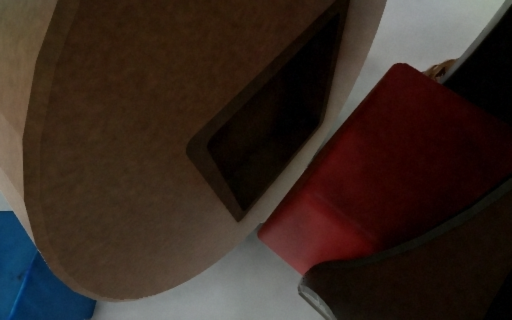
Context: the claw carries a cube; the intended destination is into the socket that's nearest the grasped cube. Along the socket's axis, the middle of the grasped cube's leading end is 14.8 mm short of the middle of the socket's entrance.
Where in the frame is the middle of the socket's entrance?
(283, 130)
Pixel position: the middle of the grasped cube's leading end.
(316, 158)
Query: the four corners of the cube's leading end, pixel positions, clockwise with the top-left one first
(400, 55), (299, 189), (253, 236), (322, 146)
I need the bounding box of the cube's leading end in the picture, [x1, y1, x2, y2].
[253, 55, 400, 236]
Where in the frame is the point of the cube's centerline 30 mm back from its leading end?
(401, 223)
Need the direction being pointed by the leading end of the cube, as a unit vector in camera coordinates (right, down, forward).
[-0.77, -0.61, 0.15]
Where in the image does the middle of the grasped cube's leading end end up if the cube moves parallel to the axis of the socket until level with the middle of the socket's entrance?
(278, 135)
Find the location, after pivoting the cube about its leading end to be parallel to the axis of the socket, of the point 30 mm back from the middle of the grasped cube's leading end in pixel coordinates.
(414, 220)
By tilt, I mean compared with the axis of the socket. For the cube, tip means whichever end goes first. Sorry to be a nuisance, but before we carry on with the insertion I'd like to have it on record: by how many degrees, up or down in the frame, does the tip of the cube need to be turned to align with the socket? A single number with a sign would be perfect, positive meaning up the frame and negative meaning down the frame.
-5°
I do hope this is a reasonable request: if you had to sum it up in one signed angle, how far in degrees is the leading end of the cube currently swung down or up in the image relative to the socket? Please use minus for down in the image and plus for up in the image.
+5°
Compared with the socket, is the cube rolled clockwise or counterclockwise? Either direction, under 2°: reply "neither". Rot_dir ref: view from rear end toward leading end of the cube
Clockwise
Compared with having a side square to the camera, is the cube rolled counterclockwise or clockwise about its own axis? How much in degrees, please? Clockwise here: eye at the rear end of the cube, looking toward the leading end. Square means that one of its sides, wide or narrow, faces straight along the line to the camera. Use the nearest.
Clockwise, 35°
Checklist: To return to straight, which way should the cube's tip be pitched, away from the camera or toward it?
The tip should be pitched 12° away from the camera.
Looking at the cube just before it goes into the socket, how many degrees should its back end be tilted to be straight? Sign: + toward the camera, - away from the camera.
+12°
